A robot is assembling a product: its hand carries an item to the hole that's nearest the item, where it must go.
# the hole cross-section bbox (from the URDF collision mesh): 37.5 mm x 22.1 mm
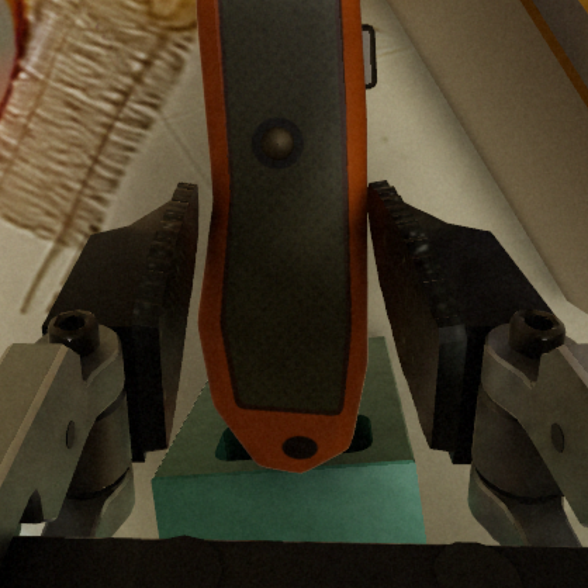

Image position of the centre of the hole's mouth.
[294, 436]
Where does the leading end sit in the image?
[291, 455]
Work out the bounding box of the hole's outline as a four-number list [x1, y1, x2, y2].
[215, 414, 372, 460]
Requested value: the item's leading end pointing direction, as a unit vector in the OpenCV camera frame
[0.05, 0.98, 0.20]
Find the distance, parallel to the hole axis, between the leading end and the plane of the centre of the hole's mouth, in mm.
4.0 mm
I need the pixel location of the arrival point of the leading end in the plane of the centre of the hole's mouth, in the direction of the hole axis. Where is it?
[293, 474]
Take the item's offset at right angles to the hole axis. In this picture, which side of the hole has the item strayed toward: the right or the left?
It has strayed toward the left.
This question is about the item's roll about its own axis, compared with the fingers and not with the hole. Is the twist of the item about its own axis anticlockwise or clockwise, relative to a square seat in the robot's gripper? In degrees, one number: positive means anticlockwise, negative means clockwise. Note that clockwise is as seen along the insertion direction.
-4
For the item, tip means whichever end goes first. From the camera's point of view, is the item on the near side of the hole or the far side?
The near side.
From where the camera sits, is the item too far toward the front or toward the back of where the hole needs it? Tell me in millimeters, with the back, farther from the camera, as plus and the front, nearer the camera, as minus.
-19.5 mm
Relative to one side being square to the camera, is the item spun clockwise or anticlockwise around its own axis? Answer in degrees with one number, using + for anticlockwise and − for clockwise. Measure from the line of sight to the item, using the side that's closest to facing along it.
-3
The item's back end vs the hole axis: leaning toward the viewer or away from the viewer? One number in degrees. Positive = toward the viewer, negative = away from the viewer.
+11
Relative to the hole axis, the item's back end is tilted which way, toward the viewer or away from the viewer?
Toward
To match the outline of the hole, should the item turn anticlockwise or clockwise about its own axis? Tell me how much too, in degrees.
Clockwise, 1°
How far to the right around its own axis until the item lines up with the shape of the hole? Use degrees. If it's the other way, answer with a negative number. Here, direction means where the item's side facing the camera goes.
-1
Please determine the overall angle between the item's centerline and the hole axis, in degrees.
12°
